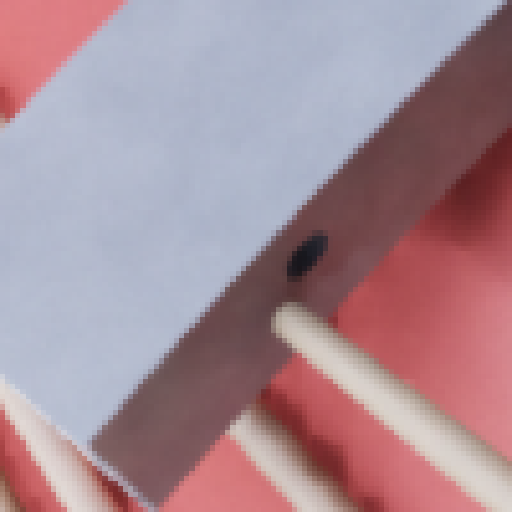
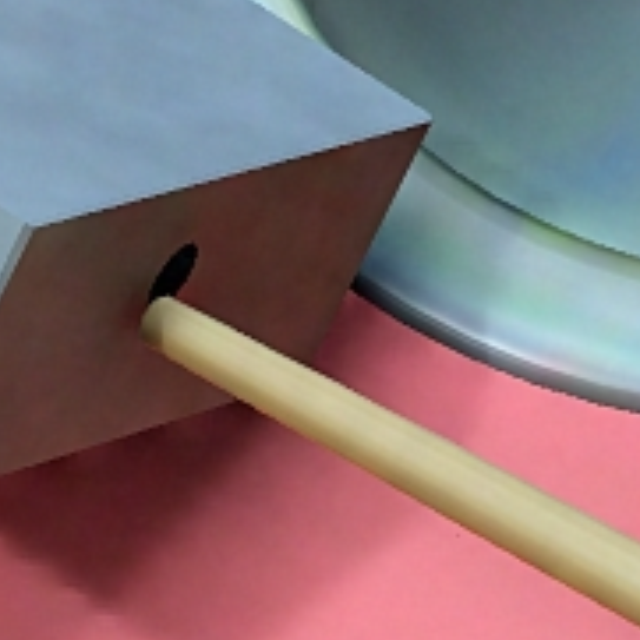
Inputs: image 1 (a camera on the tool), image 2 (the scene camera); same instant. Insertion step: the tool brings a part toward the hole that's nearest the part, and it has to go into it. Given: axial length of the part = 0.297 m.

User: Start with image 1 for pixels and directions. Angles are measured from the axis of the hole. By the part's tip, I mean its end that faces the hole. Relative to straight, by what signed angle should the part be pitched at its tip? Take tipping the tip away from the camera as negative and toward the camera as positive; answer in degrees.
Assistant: +4.8°
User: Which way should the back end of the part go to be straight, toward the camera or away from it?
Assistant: Away from the camera, by 4.8°.
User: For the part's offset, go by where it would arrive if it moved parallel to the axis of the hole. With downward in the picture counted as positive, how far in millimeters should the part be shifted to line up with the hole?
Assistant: -6.7 mm
